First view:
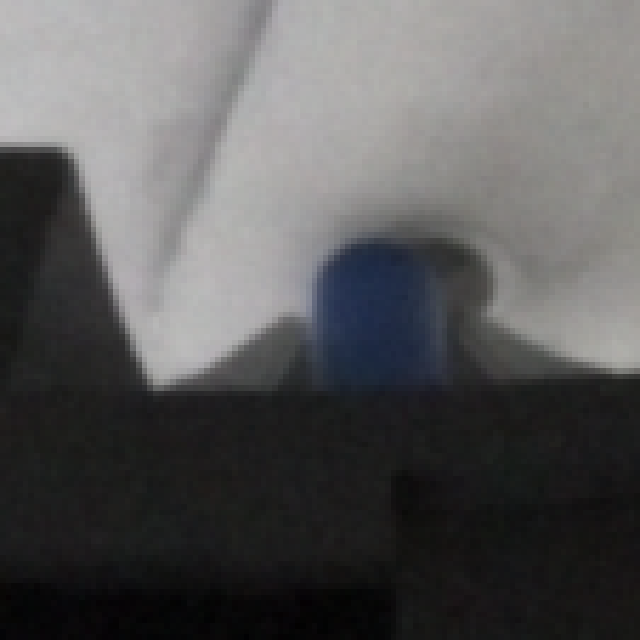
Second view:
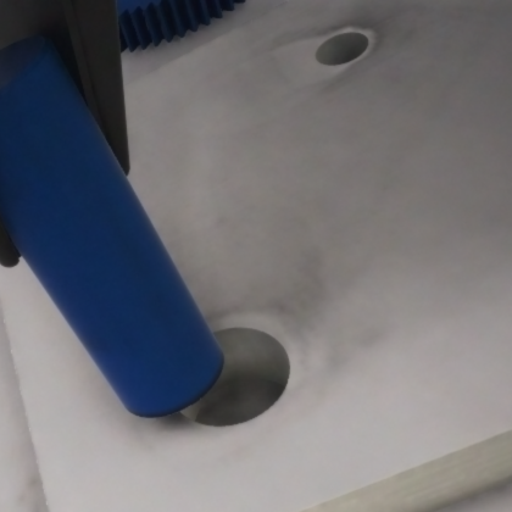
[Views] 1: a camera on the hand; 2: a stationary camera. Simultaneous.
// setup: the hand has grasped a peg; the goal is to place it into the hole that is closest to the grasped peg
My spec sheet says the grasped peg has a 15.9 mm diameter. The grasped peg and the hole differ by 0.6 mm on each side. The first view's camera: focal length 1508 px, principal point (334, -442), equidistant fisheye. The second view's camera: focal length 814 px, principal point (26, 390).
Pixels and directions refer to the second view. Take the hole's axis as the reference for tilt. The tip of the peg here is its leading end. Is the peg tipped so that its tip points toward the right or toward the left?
Its tip points toward the right.
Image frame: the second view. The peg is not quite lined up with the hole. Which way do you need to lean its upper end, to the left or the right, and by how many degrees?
To the right, 5°
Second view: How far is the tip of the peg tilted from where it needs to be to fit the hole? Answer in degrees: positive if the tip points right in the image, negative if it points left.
+5°
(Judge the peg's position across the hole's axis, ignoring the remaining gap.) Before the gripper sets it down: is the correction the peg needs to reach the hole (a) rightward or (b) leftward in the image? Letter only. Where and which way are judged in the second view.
a
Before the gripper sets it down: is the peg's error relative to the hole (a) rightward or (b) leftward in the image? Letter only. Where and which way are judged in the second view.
b
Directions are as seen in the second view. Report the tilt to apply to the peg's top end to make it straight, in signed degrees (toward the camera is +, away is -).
+13°
